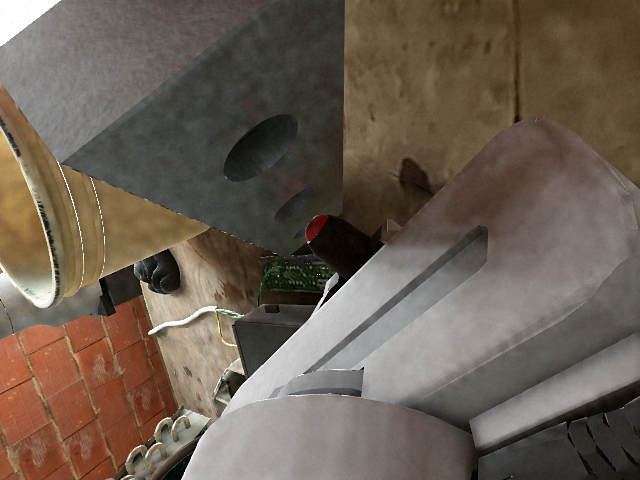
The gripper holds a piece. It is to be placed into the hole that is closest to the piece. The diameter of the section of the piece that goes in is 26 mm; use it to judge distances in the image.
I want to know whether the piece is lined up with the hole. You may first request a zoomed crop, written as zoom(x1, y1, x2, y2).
zoom(240, 120, 400, 280)
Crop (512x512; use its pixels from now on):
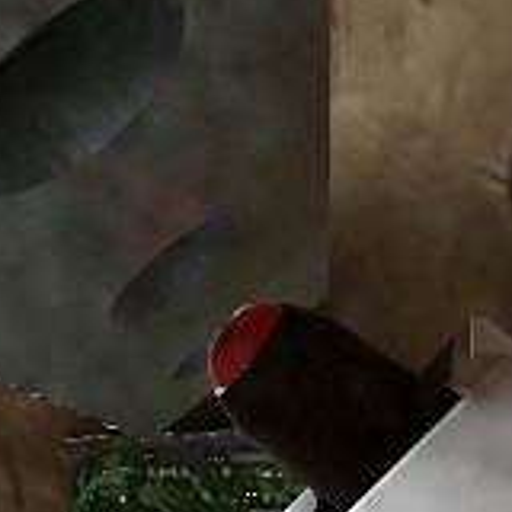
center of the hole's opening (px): (176, 270)
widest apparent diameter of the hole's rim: 171 px
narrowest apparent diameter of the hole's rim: 46 px
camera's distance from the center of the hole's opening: 18.7 cm
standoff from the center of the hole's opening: 13.1 mm
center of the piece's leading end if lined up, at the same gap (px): (224, 327)
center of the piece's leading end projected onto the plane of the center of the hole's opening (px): (175, 270)
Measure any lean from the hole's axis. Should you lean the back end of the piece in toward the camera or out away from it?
toward
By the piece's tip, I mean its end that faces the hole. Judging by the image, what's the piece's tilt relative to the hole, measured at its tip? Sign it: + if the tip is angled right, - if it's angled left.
-14°
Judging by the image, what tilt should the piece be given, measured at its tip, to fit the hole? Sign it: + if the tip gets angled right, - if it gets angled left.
14°
